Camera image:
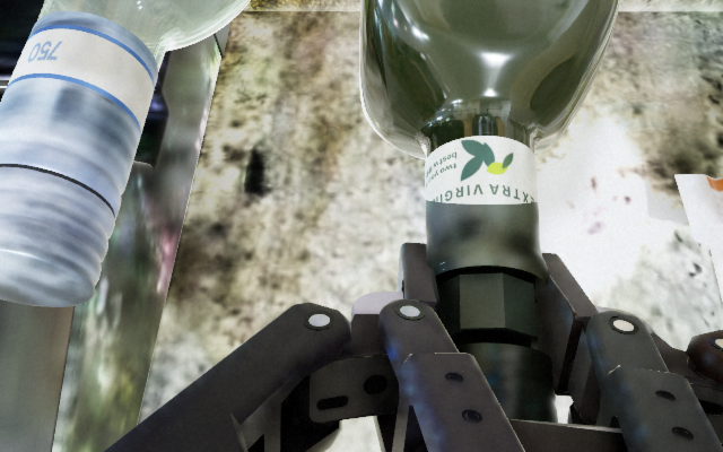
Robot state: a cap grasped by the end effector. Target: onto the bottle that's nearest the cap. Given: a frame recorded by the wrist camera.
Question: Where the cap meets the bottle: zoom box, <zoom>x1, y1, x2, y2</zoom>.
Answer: <zoom>400, 242, 610, 452</zoom>
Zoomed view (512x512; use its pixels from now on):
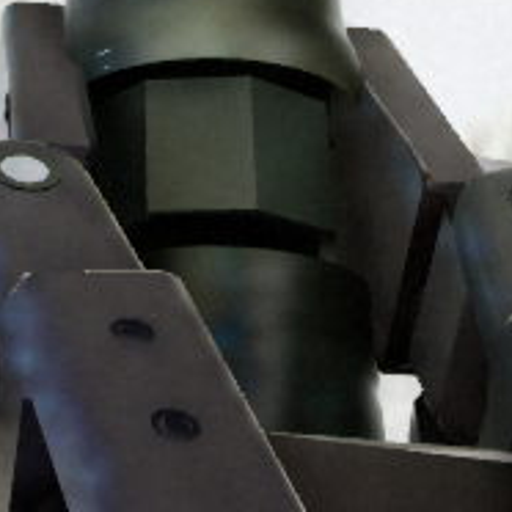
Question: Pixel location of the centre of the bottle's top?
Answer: [209, 251]
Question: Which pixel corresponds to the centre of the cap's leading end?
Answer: [209, 294]
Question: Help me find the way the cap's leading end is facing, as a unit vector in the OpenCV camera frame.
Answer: [0.06, -0.88, 0.48]
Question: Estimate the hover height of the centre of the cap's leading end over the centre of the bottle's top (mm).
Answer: 3.4 mm
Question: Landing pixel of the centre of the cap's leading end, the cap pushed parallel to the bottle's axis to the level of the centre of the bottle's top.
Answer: [208, 261]
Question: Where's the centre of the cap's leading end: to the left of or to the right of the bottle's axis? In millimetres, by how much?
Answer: Left, 0.2 mm
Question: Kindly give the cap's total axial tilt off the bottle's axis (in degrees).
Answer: 0.4 degrees
